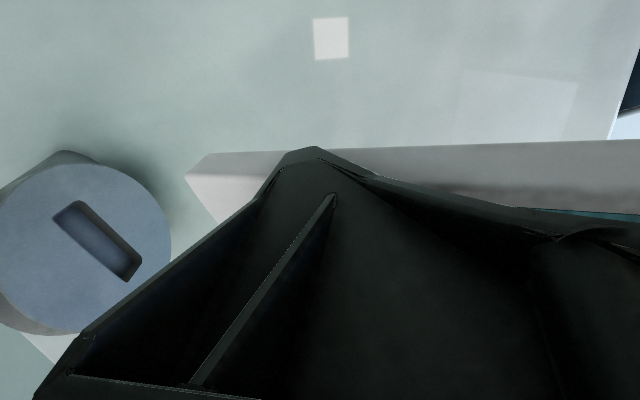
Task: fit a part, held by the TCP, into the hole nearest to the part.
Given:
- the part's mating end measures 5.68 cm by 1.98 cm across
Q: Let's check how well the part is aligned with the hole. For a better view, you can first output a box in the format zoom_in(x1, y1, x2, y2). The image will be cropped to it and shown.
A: zoom_in(0, 10, 390, 400)
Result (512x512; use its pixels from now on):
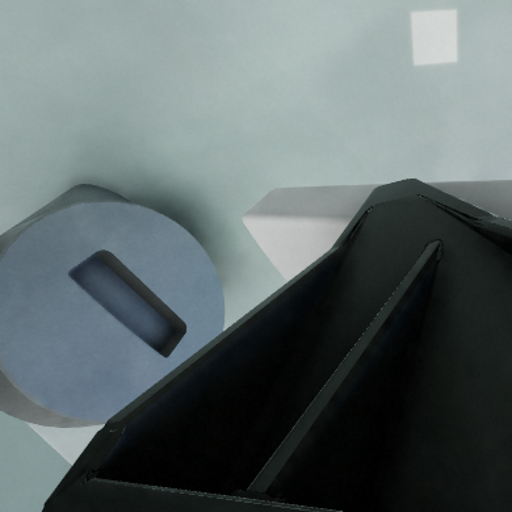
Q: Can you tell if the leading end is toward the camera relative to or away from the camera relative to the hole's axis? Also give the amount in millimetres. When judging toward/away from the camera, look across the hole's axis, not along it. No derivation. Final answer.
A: Toward, 4.1 mm
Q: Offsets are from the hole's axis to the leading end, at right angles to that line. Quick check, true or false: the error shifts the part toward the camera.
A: True
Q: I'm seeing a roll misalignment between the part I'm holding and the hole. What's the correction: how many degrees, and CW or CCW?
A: 5° CW
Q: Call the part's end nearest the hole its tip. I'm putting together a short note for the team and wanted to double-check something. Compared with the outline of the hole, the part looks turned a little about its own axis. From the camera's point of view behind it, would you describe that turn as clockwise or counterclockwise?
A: Counterclockwise
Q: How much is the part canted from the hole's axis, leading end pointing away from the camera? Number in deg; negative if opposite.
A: 15
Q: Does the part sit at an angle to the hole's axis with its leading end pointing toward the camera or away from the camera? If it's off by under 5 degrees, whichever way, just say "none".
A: Away
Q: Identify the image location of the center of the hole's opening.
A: x=135, y=304
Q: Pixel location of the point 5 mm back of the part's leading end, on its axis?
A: x=304, y=258
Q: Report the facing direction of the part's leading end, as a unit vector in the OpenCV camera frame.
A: [-0.85, -0.06, 0.53]
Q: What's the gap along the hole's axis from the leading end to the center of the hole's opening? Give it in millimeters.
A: 97.2 mm
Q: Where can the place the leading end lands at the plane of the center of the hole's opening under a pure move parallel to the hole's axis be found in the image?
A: x=126, y=305
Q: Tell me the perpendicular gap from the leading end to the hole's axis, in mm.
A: 4.2 mm
